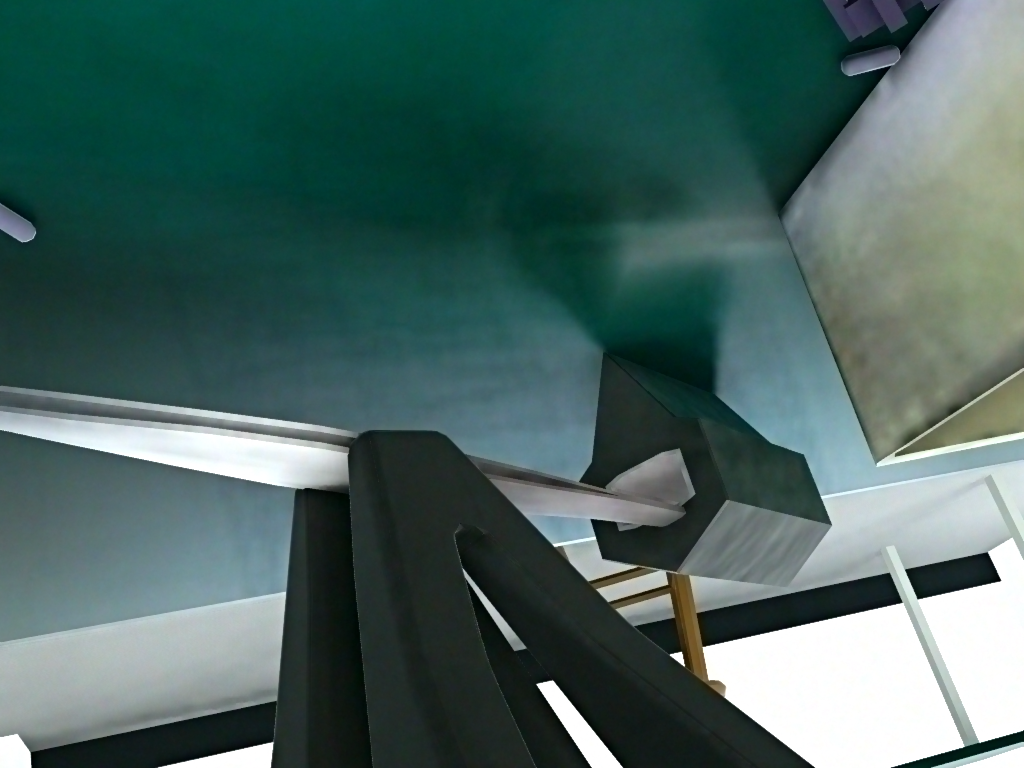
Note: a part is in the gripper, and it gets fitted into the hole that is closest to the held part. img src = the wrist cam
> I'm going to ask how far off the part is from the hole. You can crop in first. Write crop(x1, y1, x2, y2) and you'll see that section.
crop(550, 410, 780, 640)
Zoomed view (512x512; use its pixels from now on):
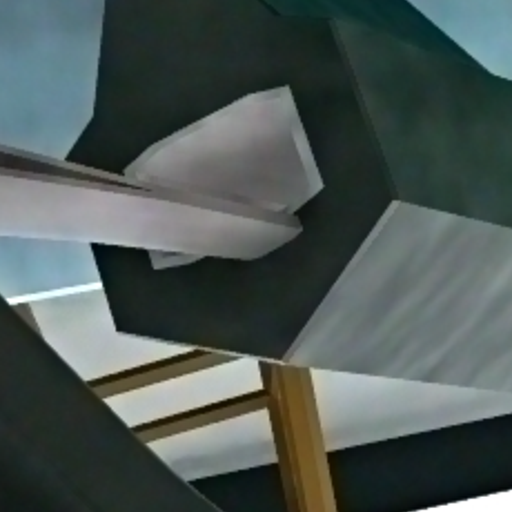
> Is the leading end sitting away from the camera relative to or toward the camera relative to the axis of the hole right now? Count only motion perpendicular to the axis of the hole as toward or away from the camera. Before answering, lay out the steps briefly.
Leading end at (273, 238), hole at (220, 178)
Gap along the axis ≈ 0.3 mm
Pushed straight in, it lands at (275, 238)
Its miss has a component of 66.1 px toward the camera
Scale that way ≈ 11.67 px/mm
Offset = 66.1 / 11.67 = 5.7 mm
=> Toward
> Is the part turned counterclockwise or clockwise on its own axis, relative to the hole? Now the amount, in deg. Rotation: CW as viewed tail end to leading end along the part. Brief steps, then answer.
Across its leading end, its midline runs from (269, 228) to (276, 248)
Matched to the hole, that would run from (270, 228) to (276, 248)
So it's rolled about 2° counterclockwise
=> 2° counterclockwise
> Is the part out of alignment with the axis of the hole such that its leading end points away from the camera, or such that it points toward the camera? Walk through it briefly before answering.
If it were straight, the part would be seen about 31° from end-on
It's seen about 36° from end-on
Its tail end leans 36 - 31 = 5° away from the camera, so its leading end points toward the camera
=> Toward
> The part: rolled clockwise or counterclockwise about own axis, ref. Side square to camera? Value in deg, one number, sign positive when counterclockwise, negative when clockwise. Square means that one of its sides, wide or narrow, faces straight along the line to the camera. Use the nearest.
33
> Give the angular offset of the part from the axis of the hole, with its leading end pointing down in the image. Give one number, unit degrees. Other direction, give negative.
-1
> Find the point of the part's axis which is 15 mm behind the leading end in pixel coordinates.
(145, 217)
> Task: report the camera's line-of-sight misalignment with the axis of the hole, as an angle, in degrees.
32
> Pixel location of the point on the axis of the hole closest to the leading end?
(218, 178)
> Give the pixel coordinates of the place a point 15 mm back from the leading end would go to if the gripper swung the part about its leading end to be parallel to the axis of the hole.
(162, 215)
